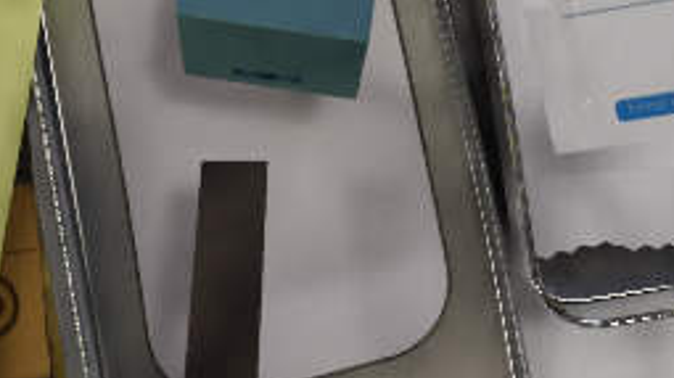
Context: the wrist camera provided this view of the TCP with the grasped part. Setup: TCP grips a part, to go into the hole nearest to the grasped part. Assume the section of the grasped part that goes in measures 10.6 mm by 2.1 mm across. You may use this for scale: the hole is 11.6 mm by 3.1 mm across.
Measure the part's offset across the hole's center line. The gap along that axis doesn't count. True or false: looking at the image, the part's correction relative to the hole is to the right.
True

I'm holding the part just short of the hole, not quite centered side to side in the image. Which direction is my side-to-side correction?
Rightward.

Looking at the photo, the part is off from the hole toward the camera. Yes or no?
Yes

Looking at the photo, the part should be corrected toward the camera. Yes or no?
No

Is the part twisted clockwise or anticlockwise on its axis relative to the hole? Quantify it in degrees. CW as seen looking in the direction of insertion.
3° clockwise

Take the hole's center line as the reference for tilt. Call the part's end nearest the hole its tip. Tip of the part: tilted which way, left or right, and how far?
6° to the left

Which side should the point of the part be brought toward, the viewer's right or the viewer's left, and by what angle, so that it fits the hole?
The viewer's right, 6°

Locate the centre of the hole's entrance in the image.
(268, 76)

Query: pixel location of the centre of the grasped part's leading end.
(234, 160)

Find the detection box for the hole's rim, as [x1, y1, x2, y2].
[233, 68, 302, 84]

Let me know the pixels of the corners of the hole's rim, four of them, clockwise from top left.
(233, 68), (302, 78), (302, 84), (233, 74)

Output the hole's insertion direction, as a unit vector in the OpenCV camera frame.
[0.14, -0.91, 0.40]

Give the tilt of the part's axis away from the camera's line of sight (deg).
73

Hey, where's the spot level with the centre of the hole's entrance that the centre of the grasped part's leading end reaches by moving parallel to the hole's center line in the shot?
(252, 61)

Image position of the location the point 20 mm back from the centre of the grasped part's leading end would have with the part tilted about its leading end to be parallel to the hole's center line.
(212, 287)
